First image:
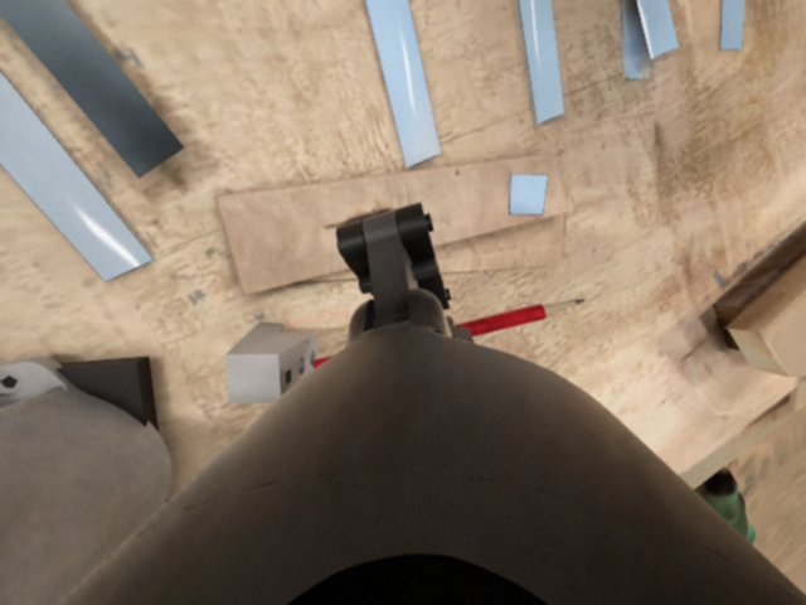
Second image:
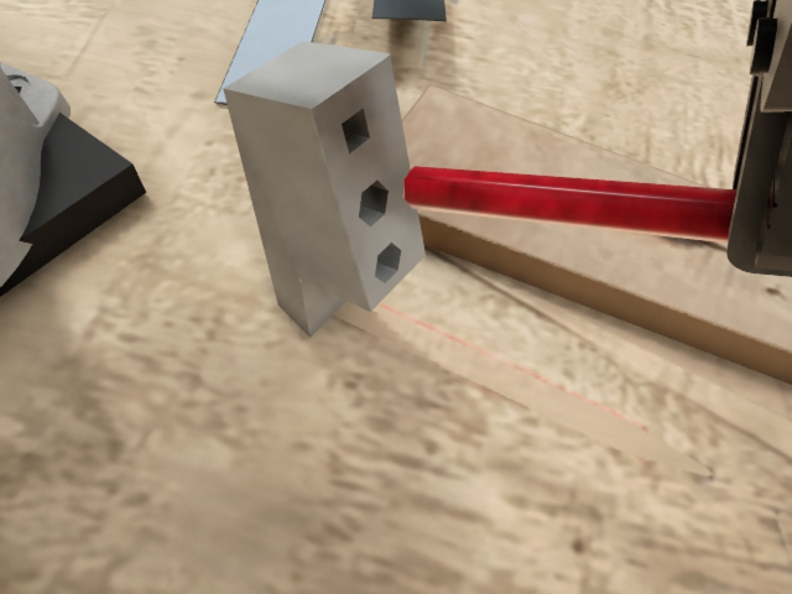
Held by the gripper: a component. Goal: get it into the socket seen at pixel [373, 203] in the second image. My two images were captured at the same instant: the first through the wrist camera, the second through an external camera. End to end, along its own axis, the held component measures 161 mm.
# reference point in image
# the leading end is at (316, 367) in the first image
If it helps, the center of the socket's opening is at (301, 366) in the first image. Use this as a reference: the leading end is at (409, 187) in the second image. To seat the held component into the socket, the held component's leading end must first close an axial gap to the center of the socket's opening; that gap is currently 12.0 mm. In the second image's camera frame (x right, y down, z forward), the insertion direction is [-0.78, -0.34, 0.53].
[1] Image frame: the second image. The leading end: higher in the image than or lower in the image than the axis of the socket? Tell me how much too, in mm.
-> higher, 6 mm

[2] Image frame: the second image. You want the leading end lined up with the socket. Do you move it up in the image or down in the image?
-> down

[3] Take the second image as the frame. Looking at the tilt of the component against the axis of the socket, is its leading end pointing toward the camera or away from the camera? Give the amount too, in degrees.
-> toward, 9°

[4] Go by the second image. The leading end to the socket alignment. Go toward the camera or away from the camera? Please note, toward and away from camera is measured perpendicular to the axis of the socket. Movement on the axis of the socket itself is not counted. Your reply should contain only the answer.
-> away

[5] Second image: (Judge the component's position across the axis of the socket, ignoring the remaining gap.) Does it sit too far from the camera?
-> No.

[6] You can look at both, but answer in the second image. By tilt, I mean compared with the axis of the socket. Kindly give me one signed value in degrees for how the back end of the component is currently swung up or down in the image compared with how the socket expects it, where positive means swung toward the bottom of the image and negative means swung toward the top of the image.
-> -10°

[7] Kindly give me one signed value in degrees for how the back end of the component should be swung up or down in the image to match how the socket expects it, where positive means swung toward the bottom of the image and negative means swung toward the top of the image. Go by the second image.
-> +10°
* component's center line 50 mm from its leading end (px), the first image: (394, 348)
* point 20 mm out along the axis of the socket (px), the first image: (332, 366)
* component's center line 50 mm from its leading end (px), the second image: (641, 209)
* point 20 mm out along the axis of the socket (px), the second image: (438, 225)
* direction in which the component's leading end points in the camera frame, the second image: [-0.89, -0.17, 0.42]
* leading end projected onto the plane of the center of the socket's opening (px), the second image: (370, 175)
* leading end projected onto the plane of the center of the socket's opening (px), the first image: (297, 368)

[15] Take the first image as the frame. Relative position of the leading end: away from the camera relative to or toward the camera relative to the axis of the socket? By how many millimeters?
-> toward, 8 mm
